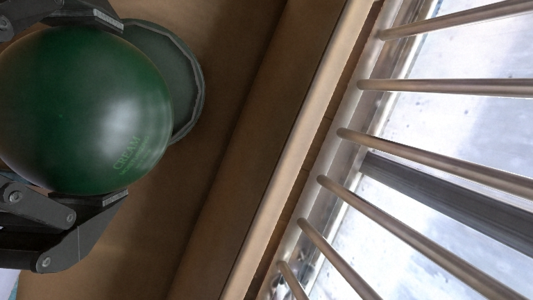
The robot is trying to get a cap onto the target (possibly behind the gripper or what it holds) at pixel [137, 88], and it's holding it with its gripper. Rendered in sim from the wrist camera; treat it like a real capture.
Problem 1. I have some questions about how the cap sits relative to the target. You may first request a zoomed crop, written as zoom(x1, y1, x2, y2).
zoom(0, 0, 300, 300)
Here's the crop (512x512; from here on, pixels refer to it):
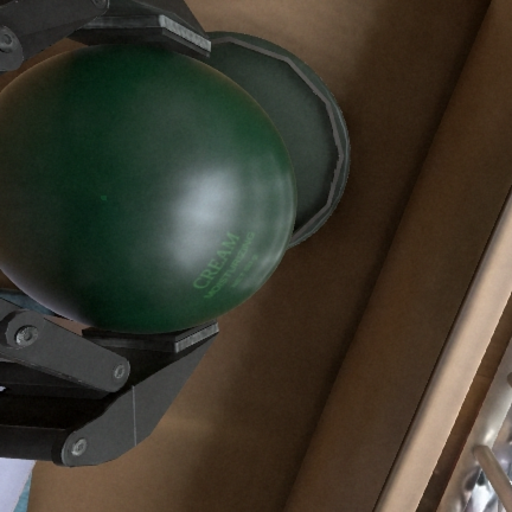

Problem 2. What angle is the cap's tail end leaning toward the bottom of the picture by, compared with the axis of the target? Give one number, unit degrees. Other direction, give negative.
-5

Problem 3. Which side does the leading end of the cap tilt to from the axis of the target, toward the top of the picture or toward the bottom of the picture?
Down

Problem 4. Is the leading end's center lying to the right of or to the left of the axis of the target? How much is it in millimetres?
18.5 mm left

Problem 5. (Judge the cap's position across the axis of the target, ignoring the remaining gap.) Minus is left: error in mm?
-18.5 mm

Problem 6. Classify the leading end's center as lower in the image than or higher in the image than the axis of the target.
Lower

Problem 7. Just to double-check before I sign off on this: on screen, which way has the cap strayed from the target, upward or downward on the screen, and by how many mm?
Downward, 10.5 mm

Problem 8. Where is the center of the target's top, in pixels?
(234, 151)

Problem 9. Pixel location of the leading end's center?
(151, 194)

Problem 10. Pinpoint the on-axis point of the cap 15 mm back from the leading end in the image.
(129, 195)

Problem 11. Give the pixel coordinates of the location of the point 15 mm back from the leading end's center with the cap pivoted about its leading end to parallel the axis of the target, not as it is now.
(133, 200)

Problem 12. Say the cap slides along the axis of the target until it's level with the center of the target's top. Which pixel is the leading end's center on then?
(175, 185)

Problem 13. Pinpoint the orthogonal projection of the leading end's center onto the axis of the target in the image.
(221, 154)

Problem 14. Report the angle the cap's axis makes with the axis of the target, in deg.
6
